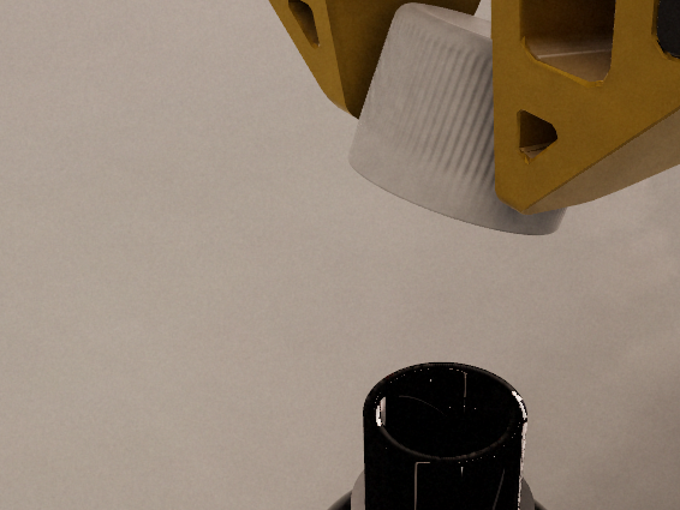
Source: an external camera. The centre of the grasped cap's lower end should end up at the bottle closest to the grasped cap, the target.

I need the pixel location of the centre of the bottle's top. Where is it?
[444, 411]
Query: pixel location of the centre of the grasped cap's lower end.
[452, 190]
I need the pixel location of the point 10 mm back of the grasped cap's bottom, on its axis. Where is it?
[480, 113]
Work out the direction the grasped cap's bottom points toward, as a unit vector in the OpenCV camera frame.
[-0.28, 0.88, 0.38]
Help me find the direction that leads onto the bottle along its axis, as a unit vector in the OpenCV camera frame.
[0.07, 0.80, 0.60]
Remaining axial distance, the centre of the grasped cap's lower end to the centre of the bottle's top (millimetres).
36.3 mm
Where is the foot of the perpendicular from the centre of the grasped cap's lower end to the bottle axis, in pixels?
[451, 189]
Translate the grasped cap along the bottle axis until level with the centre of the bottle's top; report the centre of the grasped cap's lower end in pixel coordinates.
[445, 413]
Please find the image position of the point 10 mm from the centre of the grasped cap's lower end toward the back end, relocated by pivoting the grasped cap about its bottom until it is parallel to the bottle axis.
[454, 116]
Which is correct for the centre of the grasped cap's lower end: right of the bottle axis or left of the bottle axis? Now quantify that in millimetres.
0.2 mm right
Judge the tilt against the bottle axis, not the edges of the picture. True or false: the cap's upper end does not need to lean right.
true
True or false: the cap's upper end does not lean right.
false
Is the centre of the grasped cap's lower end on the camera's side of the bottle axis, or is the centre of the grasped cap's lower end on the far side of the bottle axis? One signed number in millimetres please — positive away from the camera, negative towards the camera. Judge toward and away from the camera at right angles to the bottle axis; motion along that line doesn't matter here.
-0.4
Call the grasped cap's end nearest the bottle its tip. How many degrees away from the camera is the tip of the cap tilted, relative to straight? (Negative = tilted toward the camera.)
-16°
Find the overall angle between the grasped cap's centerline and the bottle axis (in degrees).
24
